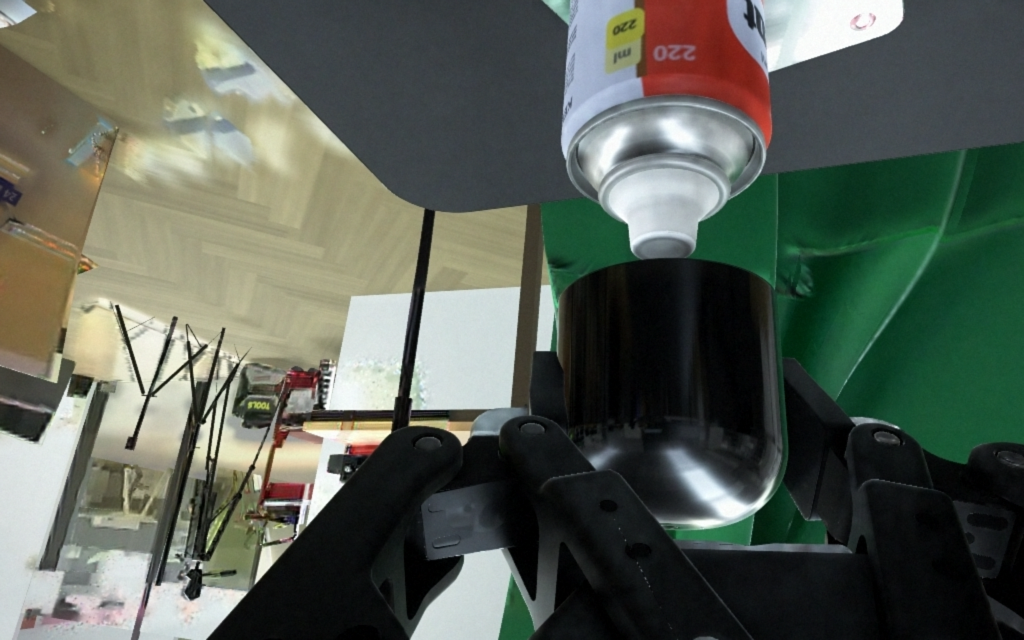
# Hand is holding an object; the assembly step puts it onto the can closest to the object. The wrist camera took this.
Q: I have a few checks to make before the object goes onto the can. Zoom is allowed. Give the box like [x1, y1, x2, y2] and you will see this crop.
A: [500, 110, 910, 520]
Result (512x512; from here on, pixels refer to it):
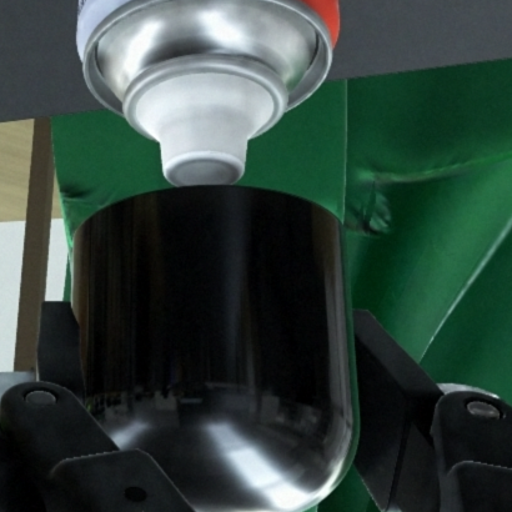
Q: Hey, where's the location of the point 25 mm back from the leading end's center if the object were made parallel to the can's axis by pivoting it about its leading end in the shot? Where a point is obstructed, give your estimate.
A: (204,368)
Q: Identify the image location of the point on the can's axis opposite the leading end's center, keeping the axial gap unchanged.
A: (203,226)
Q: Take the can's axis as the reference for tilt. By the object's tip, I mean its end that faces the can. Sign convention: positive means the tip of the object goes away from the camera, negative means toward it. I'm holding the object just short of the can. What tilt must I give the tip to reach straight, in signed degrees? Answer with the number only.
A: -2
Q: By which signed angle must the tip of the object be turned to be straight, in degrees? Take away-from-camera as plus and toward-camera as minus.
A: -2°
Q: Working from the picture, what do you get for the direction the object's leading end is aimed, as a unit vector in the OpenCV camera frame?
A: [0.07, -0.92, 0.39]
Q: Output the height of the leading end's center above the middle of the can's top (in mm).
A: 10.9
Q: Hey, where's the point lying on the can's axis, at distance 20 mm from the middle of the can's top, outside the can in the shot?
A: (203,271)
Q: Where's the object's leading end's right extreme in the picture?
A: (345,244)
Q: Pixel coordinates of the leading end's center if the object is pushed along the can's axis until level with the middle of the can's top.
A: (204,198)
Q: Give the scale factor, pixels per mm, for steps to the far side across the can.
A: 2.3
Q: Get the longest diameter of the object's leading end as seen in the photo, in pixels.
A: 274
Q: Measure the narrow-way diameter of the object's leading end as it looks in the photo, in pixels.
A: 110
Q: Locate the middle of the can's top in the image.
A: (203,175)
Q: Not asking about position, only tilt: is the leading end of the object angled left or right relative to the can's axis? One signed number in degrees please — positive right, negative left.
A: -1
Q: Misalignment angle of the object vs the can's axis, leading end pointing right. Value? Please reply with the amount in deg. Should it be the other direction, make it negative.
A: -1
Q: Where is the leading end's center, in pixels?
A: (204,247)
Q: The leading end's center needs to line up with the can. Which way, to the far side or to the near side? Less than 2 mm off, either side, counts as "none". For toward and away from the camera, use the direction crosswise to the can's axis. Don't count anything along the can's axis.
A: Near side
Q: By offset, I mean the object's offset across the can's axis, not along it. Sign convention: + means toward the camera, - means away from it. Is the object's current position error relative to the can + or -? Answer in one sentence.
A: The error is -.
